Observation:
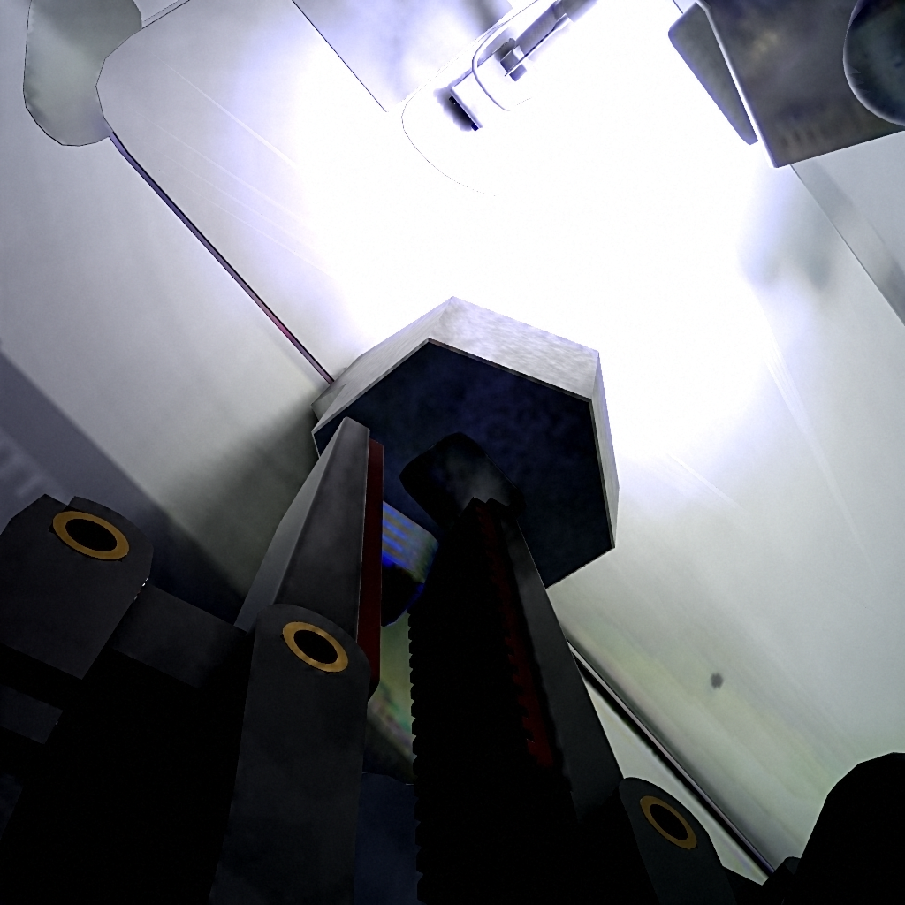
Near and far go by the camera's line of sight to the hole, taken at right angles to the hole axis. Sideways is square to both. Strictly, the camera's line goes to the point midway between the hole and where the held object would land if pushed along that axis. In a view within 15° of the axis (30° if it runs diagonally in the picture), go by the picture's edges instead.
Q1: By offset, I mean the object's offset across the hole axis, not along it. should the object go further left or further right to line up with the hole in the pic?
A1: further right
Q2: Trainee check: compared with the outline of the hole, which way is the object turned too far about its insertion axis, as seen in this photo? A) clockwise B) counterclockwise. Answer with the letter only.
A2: B
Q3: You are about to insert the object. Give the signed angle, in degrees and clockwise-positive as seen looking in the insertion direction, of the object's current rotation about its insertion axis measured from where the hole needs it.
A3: -14°
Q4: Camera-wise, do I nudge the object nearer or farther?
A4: nearer
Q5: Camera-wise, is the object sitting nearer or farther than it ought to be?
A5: farther
